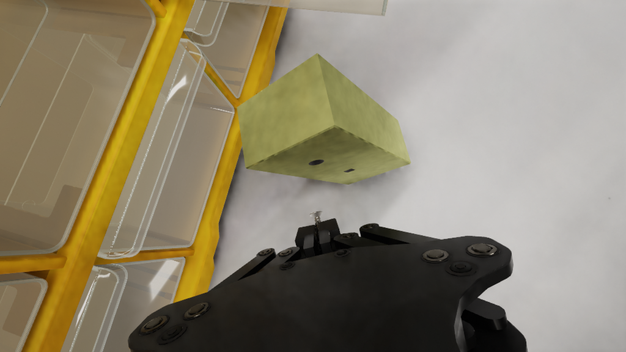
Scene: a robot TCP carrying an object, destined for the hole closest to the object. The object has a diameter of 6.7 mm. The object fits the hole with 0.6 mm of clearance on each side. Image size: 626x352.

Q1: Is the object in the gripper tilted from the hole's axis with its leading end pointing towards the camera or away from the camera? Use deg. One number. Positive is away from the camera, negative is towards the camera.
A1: 6
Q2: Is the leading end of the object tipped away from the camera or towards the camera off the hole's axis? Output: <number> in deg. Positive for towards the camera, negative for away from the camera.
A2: -6
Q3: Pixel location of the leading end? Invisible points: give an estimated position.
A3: [316, 212]
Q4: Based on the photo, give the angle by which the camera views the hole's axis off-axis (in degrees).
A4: 73 degrees
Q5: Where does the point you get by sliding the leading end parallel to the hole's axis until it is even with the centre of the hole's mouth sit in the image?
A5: [305, 163]
